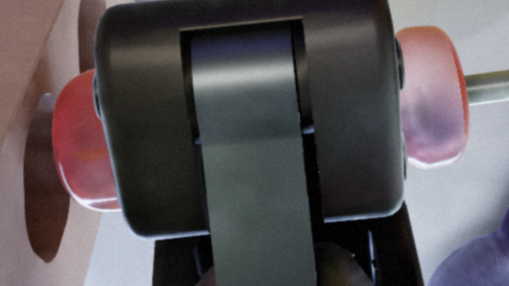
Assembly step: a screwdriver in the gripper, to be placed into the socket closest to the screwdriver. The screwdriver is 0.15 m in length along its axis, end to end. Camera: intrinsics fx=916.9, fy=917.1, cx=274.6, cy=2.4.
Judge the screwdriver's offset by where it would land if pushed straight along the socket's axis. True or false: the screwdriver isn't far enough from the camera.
True
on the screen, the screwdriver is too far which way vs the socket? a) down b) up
b
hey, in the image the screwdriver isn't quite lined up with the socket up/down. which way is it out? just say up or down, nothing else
up
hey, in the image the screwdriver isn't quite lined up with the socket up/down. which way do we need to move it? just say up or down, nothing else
down
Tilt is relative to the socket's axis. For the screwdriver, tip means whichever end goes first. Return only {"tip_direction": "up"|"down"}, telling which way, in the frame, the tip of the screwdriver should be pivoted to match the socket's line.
{"tip_direction": "up"}
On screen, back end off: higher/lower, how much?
Higher, 6.0°
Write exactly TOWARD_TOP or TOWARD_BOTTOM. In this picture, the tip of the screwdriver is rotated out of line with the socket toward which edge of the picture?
TOWARD_BOTTOM
